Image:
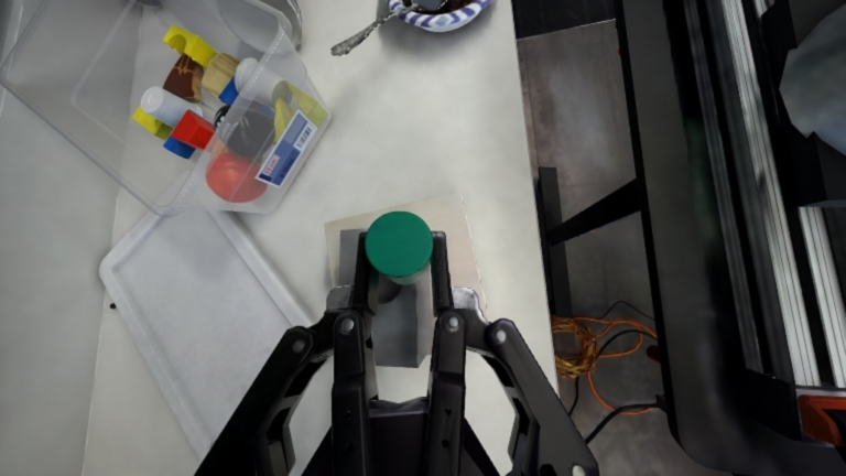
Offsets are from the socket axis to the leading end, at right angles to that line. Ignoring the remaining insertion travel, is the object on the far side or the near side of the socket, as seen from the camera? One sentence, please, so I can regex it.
It is on the near side.
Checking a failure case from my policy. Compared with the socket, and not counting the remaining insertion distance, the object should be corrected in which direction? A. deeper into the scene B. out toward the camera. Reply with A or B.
A
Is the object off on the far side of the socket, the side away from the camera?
No
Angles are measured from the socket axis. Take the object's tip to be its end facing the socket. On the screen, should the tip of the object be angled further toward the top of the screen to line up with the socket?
Yes
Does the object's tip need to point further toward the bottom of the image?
No
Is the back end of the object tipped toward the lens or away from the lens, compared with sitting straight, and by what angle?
Toward the lens, 13°
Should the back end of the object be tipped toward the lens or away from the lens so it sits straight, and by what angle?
Away from the lens, 13°
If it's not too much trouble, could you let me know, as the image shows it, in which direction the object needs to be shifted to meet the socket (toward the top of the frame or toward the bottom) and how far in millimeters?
Toward the bottom of the frame, 12.0 mm
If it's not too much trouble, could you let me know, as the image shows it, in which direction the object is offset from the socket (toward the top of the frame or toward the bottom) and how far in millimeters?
Toward the top of the frame, 12.0 mm
